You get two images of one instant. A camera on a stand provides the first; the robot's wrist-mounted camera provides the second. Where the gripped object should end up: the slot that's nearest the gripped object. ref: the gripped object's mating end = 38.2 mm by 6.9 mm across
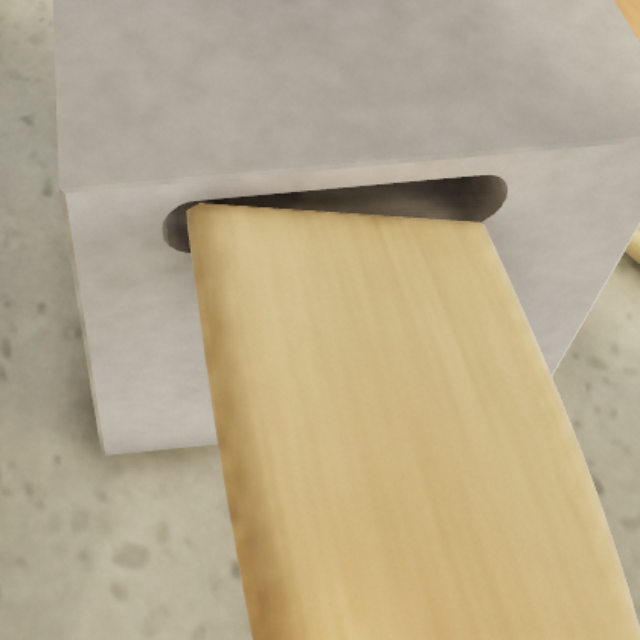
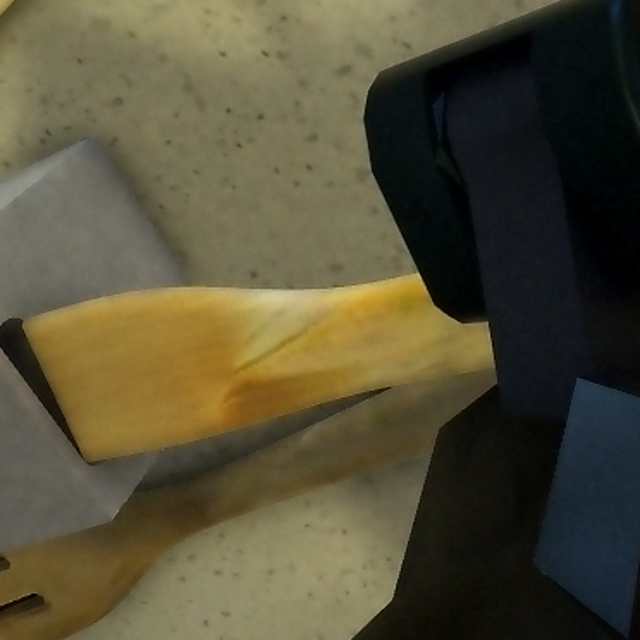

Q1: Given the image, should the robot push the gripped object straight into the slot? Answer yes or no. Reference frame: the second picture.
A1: No. Swing the gripped object's tail end 3 degrees up in the image and 8 degrees away from the camera, pivoting on its leading end. Turn it 13 degrees counterclockwise, as seen from its tail end. Then guide it straight in.
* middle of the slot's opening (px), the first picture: (334, 215)
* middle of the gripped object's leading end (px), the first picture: (337, 219)
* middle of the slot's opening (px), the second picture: (56, 392)
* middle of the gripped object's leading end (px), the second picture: (57, 391)
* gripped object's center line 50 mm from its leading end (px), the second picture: (205, 352)
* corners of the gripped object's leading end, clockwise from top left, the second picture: (15, 323), (33, 315), (98, 455), (82, 466)
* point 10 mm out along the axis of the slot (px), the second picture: (87, 382)
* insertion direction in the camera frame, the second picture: [-0.87, 0.29, 0.39]
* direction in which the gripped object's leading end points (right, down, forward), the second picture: [-0.83, 0.22, 0.52]
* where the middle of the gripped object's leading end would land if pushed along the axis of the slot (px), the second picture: (55, 391)
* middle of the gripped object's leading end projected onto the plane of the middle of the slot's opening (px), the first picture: (336, 215)
